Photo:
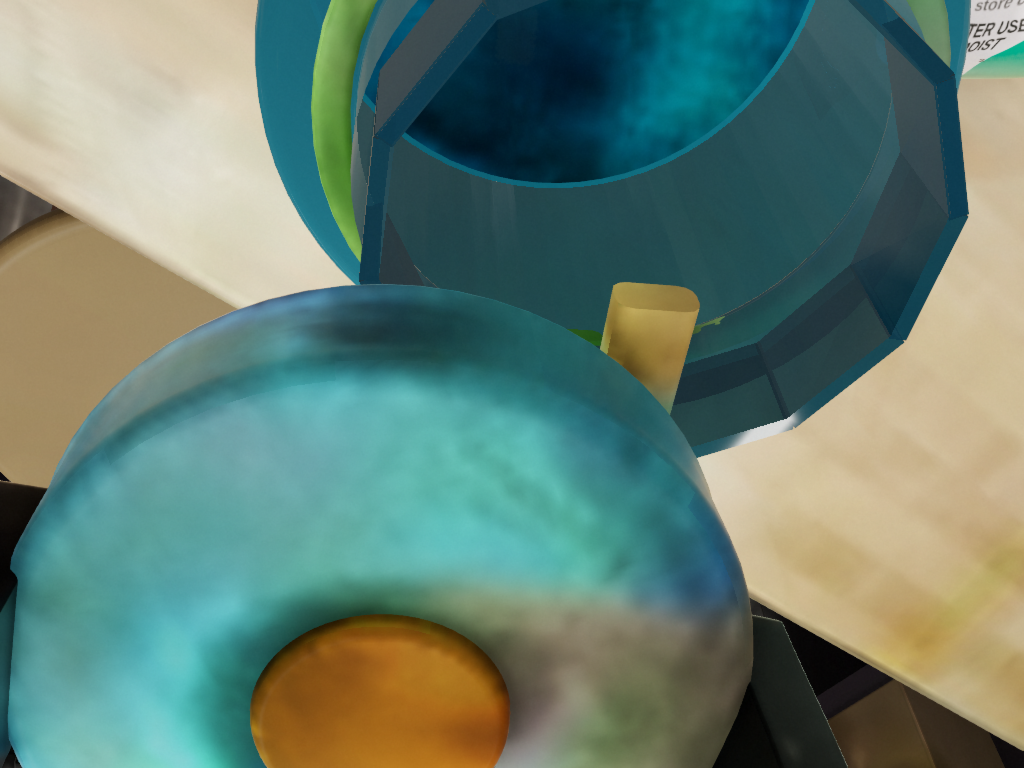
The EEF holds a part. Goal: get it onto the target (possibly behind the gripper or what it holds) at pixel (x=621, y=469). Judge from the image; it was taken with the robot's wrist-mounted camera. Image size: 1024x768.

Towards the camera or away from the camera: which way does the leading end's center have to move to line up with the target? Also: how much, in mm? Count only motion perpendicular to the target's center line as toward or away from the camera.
towards, 0.7 mm

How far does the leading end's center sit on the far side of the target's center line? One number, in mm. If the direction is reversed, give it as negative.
0.7

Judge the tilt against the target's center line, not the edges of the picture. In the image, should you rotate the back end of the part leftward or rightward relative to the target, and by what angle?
Leftward, 2°

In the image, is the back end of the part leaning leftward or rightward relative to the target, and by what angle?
Rightward, 2°

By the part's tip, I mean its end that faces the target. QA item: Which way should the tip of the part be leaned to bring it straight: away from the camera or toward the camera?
The tip should be leaned 13° toward the camera.
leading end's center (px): [388, 590]
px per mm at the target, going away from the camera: 6.3
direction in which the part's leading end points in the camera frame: [-0.09, -0.44, 0.89]
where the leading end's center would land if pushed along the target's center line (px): [391, 492]
